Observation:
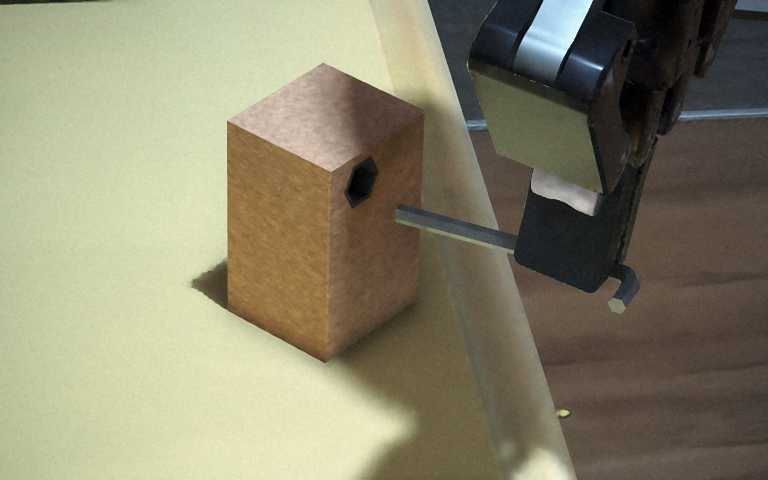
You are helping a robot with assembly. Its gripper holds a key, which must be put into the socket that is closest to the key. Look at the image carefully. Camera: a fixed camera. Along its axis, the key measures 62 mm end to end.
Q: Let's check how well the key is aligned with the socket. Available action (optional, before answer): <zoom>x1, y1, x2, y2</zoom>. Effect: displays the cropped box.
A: <zoom>280, 80, 530, 330</zoom>
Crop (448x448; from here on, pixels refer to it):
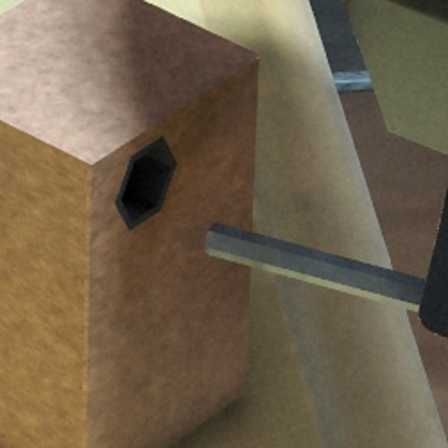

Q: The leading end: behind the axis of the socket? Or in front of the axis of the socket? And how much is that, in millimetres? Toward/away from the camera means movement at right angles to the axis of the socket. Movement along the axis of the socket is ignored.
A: 3.3 mm behind

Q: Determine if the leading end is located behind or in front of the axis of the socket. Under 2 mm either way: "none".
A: Behind

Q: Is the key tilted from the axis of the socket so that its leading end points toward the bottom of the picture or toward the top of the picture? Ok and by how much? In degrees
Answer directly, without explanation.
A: 10° down

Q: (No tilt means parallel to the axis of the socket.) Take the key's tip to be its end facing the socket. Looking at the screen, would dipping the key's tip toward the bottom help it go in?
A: No

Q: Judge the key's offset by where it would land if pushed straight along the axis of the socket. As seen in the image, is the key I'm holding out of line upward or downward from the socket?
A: downward

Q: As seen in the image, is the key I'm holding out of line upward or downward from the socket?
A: downward

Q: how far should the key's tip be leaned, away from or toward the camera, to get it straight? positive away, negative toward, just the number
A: +10°
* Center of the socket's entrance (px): [146, 183]
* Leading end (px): [211, 238]
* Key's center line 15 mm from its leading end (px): [315, 266]
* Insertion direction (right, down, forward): [-0.77, -0.39, 0.51]
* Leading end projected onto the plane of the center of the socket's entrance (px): [148, 207]
